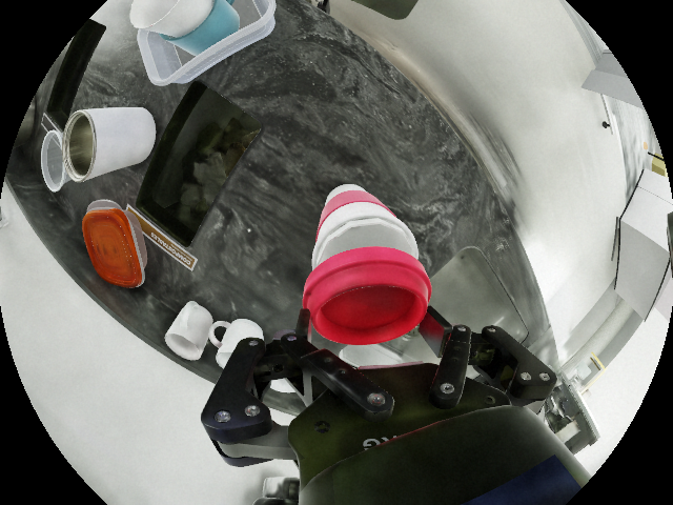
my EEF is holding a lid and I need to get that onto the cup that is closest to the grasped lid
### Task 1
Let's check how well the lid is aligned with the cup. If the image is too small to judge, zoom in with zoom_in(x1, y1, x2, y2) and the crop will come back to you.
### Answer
zoom_in(260, 190, 470, 400)
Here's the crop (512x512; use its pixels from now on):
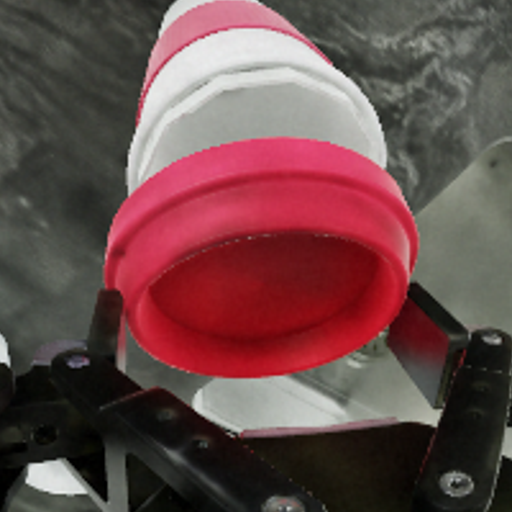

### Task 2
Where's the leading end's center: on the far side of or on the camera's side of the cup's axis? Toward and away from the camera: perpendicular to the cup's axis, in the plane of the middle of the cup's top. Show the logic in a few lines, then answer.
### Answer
Leading end at (260, 252), cup at (265, 195)
Gap along the axis ≈ 21.7 mm
Pushed straight on, it lands at (250, 211)
Its miss has a component of 11.1 px away from the camera
Scale that way ≈ 2.53 px/mm
Offset = 11.1 / 2.53 = 4.4 mm
So: far side

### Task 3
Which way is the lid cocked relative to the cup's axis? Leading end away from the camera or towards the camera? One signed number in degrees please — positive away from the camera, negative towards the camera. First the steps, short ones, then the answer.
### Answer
Leading end at (260, 252)
20 mm back along its center line: (268, 309)
If it were straight, that would be at (271, 297)
The difference has a component of 11.9 px away from the camera
At about 2.59 px/mm, that's 11.9 / 2.59 = 4.6 mm
Its rear end leans asin(4.6 / 20) = 13° that way, so its leading end points towards the camera
So: -13

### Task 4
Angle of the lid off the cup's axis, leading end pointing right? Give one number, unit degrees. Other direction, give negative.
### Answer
5

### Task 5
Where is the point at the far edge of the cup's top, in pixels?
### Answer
(288, 284)

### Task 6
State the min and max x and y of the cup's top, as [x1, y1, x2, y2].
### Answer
[140, 79, 381, 289]

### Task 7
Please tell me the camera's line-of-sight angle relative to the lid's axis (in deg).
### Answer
53 degrees

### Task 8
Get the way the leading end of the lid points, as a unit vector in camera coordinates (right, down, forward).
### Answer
[-0.03, -0.67, 0.74]

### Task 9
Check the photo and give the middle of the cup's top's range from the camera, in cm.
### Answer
18.6 cm

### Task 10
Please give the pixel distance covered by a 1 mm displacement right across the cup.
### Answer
3.1
